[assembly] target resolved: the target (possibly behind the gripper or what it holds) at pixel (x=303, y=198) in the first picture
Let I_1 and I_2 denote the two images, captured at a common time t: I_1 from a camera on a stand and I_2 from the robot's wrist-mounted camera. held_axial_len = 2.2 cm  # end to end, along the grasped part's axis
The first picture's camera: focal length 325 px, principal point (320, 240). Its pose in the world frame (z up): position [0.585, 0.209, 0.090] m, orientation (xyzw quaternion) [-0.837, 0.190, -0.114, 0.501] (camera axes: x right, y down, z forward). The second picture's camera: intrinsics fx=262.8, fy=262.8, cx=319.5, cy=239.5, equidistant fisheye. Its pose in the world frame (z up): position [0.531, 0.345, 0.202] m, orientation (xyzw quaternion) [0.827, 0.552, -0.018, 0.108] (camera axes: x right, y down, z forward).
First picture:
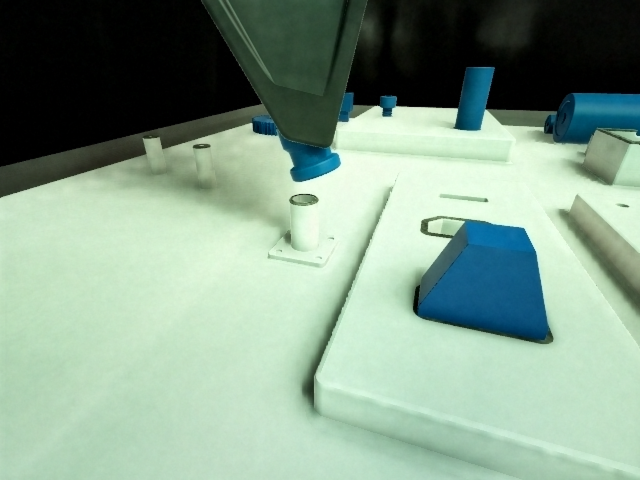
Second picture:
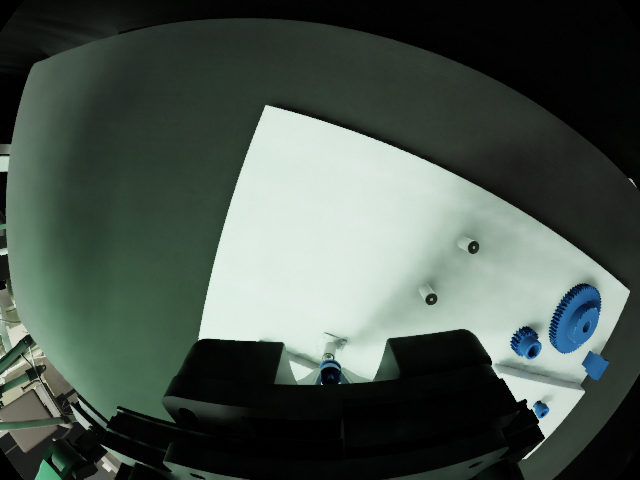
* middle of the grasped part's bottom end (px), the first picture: (317, 173)
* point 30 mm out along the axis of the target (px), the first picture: (301, 80)
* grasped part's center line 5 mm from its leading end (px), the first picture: (311, 155)
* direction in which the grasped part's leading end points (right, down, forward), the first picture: [0.32, 0.88, 0.36]
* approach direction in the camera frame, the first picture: [0.00, 0.88, 0.47]
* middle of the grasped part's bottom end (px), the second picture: (330, 369)
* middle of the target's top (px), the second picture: (328, 358)
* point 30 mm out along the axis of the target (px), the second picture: (321, 387)
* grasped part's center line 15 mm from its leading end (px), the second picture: (330, 377)
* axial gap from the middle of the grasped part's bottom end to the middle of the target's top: 0.0066 m
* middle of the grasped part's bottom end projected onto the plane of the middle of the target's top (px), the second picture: (331, 363)
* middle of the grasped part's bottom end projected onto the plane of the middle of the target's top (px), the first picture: (317, 195)

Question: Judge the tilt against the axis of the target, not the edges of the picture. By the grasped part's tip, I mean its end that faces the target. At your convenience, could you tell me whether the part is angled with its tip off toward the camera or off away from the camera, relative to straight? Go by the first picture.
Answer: Toward

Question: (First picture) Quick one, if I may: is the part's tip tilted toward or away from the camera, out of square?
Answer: Toward

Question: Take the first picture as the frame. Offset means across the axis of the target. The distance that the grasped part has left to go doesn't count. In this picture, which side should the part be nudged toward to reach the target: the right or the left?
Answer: It should be nudged toward the left.

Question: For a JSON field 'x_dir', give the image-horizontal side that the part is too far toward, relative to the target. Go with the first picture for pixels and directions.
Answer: right

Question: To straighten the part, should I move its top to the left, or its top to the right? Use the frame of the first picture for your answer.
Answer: Top to the right

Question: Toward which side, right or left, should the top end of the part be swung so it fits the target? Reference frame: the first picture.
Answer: right

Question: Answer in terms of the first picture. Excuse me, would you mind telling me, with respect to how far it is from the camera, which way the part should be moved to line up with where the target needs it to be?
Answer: Nearer the camera

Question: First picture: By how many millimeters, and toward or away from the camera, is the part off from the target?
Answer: 2.2 mm away from the camera.
